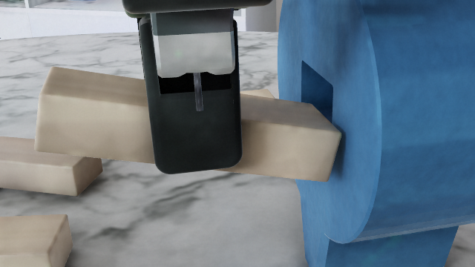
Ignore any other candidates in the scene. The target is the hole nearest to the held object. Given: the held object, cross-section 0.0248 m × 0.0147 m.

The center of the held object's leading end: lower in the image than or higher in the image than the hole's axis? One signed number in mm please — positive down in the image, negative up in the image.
12
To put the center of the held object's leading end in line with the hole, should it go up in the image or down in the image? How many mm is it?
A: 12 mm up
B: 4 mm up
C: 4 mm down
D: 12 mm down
A
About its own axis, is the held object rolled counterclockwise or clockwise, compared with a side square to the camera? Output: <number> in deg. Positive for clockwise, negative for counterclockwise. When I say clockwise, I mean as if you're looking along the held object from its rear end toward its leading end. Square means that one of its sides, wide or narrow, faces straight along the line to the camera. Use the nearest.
19
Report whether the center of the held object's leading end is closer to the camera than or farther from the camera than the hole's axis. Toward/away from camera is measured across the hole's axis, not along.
closer
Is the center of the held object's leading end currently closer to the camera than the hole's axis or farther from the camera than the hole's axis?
closer
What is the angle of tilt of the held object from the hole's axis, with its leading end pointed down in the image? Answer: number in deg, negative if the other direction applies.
13
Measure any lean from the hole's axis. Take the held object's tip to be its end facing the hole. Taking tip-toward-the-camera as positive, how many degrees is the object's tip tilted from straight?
-5 degrees
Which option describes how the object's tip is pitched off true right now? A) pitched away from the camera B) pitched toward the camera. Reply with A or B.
A
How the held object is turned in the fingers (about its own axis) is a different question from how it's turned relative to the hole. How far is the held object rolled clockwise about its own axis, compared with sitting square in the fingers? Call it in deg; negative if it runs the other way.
-2
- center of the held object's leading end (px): [320, 141]
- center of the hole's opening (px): [315, 99]
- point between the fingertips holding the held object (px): [193, 143]
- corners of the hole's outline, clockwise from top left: [301, 59], [333, 86], [331, 144], [301, 110]
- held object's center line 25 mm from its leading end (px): [236, 130]
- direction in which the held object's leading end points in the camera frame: [0.96, 0.12, 0.26]
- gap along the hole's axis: 3 mm
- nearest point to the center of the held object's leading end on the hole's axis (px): [306, 100]
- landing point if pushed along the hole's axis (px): [329, 139]
